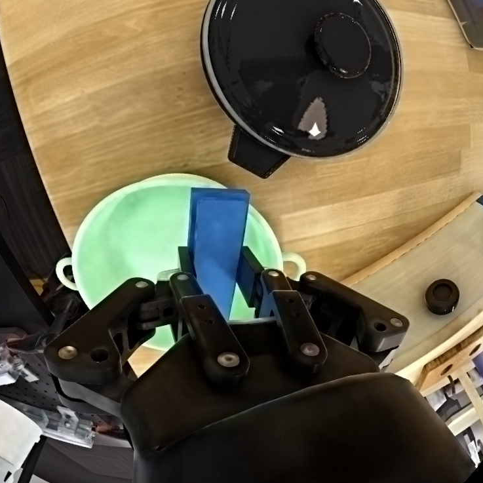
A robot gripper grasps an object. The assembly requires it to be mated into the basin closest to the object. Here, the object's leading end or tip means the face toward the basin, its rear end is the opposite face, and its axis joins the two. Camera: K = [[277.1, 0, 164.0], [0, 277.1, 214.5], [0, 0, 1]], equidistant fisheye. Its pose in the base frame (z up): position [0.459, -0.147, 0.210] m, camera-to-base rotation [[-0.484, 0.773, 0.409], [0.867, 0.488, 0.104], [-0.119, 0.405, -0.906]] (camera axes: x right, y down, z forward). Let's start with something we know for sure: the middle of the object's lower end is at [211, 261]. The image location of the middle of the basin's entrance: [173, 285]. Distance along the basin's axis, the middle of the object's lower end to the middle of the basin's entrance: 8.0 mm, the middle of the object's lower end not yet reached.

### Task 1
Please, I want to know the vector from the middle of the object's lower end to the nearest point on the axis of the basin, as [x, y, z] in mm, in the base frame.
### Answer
[35.2, -7.4, 0.0]
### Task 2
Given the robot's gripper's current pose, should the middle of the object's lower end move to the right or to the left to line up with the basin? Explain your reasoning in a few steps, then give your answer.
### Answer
Leading end at [211, 261], basin at [173, 285]
Gap along the axis ≈ 8.0 mm
Pushed straight in, it lands at [210, 255]
Its miss has a component of 34.9 px to the right
Scale that way ≈ 1.47 px/mm
Offset = 34.9 / 1.47 = 23.7 mm
=> left
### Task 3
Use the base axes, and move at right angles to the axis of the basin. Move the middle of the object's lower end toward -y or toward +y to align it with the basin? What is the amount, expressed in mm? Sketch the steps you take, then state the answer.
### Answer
Move to the right ≈ -23.7 mm, along [-0.49, 0.87, 0.00]
Move further from the camera ≈ 27.1 mm, along [0.87, 0.49, 0.00]
y: -23.7 × 0.87 + 27.1 × 0.49 = -7.3 mm
=> 7.3 mm -y
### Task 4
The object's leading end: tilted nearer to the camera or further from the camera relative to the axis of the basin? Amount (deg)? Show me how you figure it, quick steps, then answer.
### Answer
If it were straight, the object would be seen about 34° from end-on
It's seen about 32° from end-on
Its rear end leans 34 - 32 = 2° nearer to the camera, so its leading end points further from the camera
=> 2° further
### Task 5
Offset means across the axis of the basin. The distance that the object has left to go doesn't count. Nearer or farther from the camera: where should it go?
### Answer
farther
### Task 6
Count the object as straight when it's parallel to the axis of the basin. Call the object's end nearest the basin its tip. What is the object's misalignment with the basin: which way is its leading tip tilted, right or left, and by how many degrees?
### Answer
Left, 8 degrees
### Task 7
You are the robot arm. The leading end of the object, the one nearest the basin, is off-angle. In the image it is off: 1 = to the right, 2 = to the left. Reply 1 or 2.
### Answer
2
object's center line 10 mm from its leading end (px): [213, 270]
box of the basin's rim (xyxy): [75, 185, 277, 349]
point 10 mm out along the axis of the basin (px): [172, 294]
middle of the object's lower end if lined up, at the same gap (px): [172, 292]
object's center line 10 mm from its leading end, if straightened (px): [211, 271]
